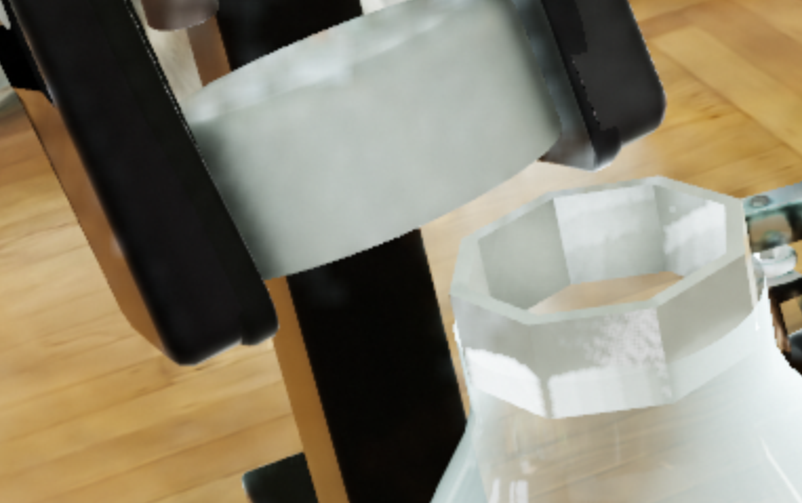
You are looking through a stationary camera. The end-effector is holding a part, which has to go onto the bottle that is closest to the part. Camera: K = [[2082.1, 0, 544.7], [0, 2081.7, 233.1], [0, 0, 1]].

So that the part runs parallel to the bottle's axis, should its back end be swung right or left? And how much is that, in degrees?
9 degrees right

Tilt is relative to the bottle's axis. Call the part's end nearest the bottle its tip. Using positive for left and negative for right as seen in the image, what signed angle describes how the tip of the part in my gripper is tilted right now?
-9°

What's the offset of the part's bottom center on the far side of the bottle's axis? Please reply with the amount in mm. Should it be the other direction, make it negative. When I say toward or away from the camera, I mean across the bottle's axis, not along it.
-2.0

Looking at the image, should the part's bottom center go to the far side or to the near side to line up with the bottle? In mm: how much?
2.0 mm to the far side

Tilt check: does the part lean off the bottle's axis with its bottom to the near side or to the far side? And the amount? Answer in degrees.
12 degrees to the near side
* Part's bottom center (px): (381, 199)
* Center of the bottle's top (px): (597, 245)
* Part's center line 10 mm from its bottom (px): (330, 78)
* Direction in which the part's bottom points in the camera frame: [0.37, 0.90, 0.24]
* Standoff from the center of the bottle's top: 8.8 mm
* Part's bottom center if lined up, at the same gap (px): (576, 143)
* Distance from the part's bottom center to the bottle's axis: 15.5 mm
